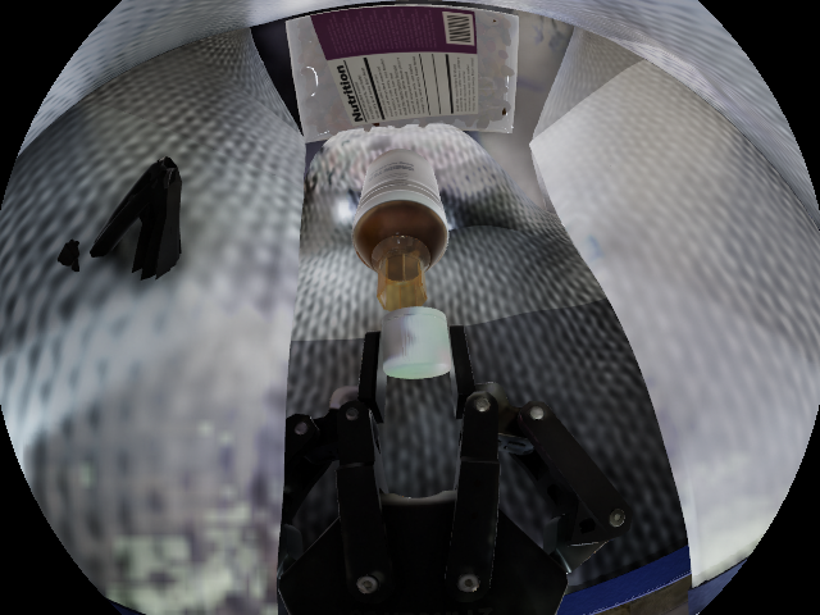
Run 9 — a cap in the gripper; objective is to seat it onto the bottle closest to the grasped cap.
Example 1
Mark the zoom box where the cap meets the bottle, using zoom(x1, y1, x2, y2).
zoom(310, 230, 480, 400)
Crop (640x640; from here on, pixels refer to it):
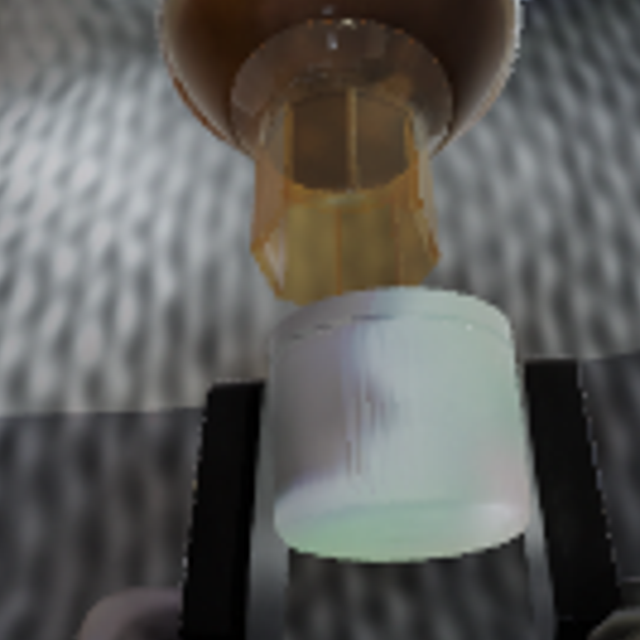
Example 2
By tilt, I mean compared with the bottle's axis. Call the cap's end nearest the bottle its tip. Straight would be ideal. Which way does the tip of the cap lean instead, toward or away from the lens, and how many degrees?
Toward the lens, 18°
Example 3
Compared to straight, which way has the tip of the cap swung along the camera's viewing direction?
Toward the camera
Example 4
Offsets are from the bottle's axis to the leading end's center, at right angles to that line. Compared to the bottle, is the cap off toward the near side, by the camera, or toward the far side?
Toward the near side, 1.8 mm.
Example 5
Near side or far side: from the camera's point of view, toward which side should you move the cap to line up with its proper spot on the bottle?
Far side
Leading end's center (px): (389, 340)
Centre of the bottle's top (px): (345, 255)
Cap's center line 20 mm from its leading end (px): (395, 498)
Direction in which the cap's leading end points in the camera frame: [-0.03, -0.90, 0.43]
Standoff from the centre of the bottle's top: 16.9 mm
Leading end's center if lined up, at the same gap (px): (346, 351)
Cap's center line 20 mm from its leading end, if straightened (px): (396, 476)
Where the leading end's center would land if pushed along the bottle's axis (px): (385, 244)
